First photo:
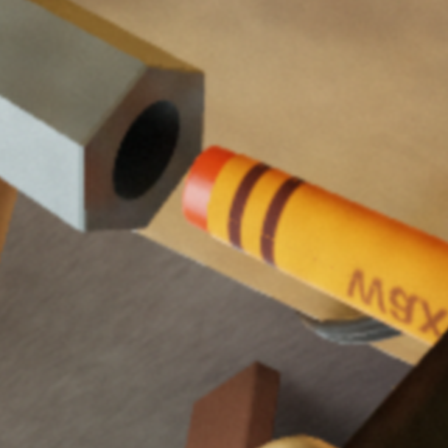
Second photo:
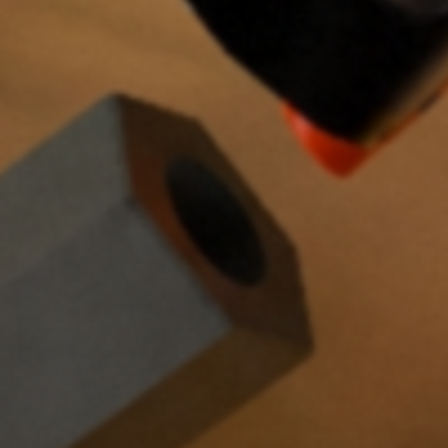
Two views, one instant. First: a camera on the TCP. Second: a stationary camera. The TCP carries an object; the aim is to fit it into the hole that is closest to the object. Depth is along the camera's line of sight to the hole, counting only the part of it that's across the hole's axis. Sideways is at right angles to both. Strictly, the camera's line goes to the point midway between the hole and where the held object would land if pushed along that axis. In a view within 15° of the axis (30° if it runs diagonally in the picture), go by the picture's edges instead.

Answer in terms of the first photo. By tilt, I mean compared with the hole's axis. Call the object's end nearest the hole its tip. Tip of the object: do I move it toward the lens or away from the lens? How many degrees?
Toward the lens, 8°

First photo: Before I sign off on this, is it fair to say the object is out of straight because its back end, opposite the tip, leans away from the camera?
No

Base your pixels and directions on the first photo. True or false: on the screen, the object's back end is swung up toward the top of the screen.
True

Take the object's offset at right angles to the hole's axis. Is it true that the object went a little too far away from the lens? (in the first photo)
No

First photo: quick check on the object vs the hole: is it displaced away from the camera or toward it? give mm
toward the camera, 1 mm
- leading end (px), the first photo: x=201, y=182
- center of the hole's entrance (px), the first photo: x=147, y=150
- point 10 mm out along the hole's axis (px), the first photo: x=212, y=189
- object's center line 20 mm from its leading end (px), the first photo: x=344, y=248
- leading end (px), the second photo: x=310, y=140
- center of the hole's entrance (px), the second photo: x=215, y=221
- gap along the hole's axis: 9 mm
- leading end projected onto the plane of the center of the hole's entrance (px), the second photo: x=210, y=213
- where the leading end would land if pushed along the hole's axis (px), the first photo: x=144, y=148

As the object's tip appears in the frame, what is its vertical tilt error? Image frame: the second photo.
Tip tilted down
